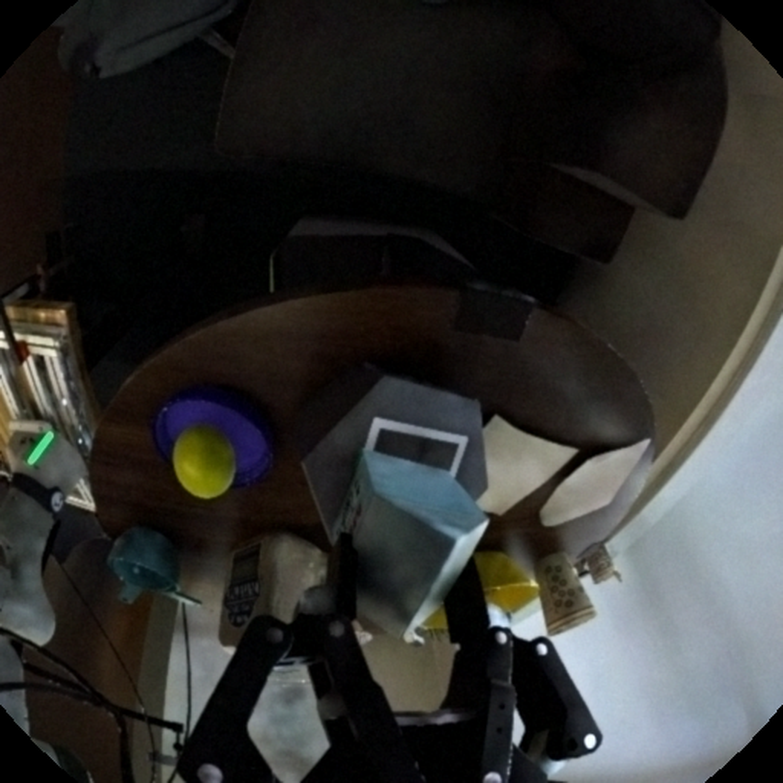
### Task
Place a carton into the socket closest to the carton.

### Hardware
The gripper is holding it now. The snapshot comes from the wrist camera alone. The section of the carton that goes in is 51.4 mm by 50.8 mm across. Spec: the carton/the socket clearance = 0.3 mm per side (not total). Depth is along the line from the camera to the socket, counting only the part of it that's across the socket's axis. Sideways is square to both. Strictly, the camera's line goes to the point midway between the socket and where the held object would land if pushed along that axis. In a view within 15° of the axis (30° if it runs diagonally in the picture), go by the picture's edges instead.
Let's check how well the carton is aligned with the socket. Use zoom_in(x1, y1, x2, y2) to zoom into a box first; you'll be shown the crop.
zoom_in(240, 370, 540, 670)
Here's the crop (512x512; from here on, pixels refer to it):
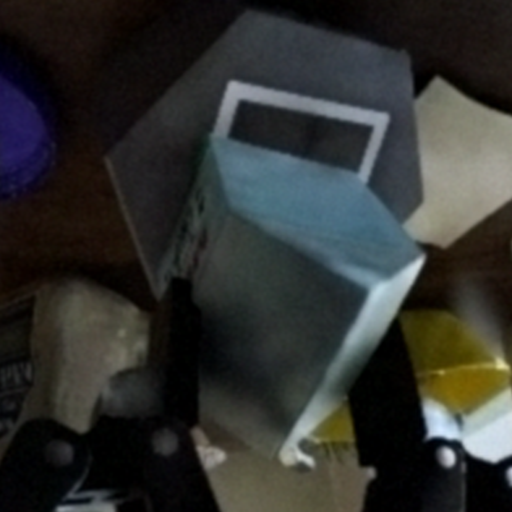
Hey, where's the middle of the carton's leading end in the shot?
(256, 224)
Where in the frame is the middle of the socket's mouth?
(286, 186)
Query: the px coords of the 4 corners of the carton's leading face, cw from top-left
(206, 129), (356, 171), (299, 302), (157, 271)
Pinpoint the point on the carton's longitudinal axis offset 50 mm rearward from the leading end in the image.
(290, 316)
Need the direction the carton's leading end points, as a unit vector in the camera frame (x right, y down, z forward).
[-0.17, -0.16, 0.97]
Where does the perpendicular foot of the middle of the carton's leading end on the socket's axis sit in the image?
(295, 195)
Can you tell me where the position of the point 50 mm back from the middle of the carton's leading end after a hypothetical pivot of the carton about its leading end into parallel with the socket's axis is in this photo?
(326, 315)
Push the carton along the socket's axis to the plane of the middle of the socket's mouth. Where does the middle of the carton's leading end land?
(248, 214)
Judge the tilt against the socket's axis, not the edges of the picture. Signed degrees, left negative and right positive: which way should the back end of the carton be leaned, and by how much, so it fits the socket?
+8°
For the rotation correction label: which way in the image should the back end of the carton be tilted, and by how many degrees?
Right, 8°
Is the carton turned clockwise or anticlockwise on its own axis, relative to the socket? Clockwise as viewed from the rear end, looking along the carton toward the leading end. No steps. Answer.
Clockwise
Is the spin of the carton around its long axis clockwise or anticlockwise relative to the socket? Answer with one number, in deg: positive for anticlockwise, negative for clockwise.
-3
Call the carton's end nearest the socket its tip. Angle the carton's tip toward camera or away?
toward
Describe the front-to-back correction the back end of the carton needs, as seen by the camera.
Leaning away from the camera
